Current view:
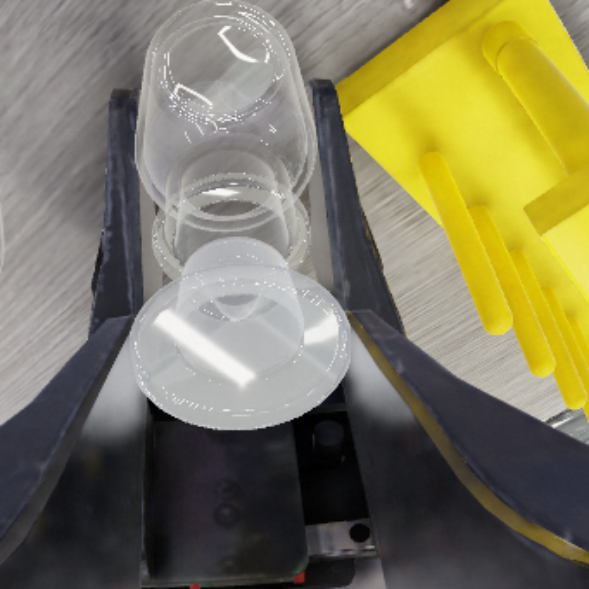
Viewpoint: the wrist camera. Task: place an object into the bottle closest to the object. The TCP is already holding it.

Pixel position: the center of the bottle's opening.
(232, 246)

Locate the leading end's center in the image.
(235, 281)

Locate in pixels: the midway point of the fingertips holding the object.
(236, 306)

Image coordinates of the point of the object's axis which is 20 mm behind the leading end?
(240, 353)

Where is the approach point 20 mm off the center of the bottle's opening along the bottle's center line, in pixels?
(237, 321)

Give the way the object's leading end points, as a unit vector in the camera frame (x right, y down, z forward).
[-0.09, -0.59, 0.80]

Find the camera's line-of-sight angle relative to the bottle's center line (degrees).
44.3°

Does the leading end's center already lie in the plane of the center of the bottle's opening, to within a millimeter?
No

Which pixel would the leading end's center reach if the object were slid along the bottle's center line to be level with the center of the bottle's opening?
(232, 246)

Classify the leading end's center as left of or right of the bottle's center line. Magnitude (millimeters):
Right, 0.2 mm

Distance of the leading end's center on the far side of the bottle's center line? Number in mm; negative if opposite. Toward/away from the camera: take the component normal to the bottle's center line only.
+0.1

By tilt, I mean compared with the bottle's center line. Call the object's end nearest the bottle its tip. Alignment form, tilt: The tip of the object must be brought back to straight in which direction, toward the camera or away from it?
The tip must be brought back 8.6° toward the camera.

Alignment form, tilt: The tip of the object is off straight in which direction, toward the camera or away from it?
The tip is off straight by 8.6° away from the camera.
